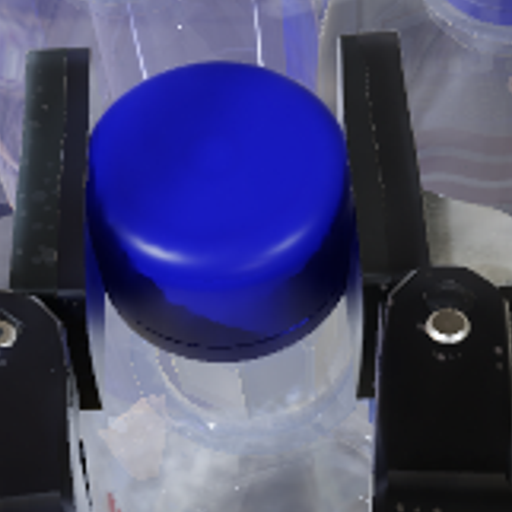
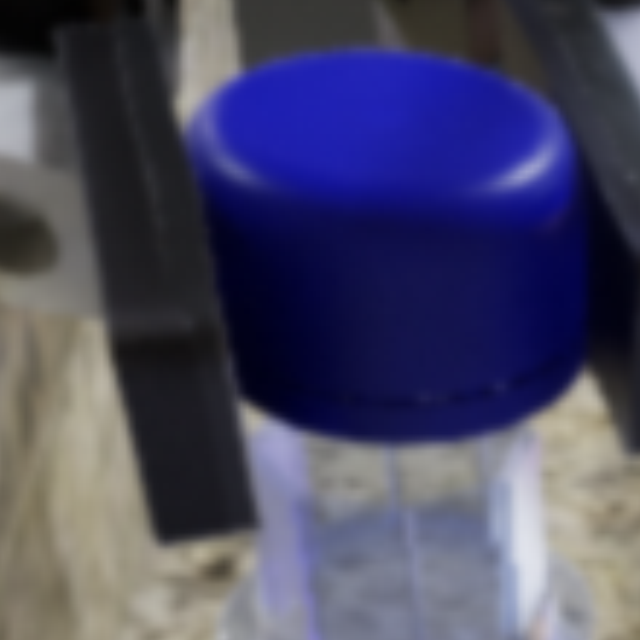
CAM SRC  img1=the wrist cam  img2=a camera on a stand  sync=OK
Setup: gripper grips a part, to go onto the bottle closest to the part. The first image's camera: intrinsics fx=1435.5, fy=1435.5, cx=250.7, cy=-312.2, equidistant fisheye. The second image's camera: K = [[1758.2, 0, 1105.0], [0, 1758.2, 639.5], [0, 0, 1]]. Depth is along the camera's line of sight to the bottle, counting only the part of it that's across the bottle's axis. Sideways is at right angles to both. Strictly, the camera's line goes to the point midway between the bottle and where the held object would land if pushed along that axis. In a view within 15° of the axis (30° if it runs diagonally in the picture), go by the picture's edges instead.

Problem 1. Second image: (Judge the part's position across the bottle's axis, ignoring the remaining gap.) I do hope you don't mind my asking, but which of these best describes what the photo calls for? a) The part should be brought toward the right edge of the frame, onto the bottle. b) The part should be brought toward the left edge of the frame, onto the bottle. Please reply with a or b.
b
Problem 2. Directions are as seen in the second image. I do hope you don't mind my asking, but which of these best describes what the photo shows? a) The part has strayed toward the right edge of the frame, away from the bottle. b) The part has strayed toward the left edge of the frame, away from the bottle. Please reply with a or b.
a
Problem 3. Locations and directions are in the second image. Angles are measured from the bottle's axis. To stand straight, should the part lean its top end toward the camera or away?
away
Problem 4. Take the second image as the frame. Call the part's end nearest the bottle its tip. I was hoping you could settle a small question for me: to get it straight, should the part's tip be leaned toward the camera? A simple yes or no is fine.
Yes
